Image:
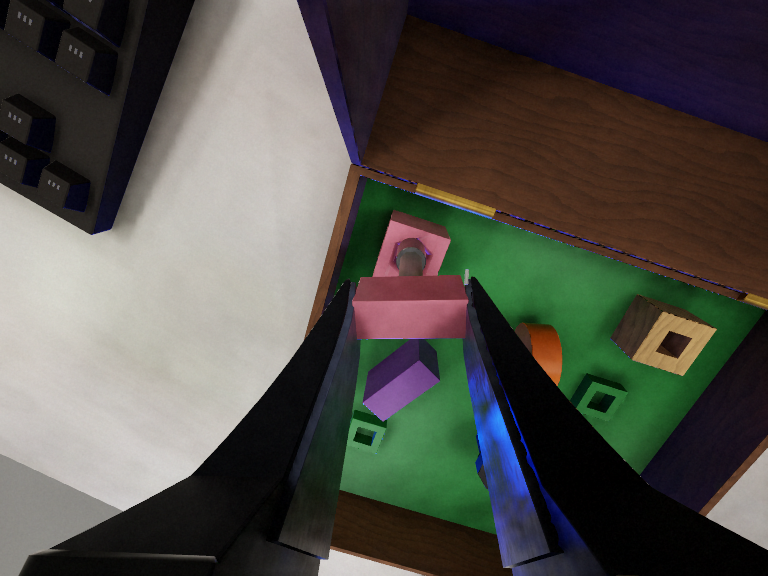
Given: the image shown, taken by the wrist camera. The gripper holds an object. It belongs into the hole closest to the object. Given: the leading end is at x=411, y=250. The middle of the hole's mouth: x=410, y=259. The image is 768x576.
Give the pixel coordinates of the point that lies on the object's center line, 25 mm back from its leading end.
x=410, y=271

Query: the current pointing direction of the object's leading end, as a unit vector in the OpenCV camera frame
[0.07, -0.38, 0.92]

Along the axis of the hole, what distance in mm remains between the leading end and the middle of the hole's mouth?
1.0 mm

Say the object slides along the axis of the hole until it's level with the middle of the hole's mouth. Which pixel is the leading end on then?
x=411, y=250

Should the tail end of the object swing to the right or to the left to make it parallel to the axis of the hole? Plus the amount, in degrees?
0°

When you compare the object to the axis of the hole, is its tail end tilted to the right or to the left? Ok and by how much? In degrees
0°

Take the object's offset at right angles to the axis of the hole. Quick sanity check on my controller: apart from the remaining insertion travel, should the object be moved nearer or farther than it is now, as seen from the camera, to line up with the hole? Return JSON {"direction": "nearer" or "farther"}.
{"direction": "farther"}

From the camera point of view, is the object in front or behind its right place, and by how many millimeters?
In front, 3.8 mm

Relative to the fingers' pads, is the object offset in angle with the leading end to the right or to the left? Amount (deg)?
0°

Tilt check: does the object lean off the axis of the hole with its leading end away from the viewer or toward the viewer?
Toward

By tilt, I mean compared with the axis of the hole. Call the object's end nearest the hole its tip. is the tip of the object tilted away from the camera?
no
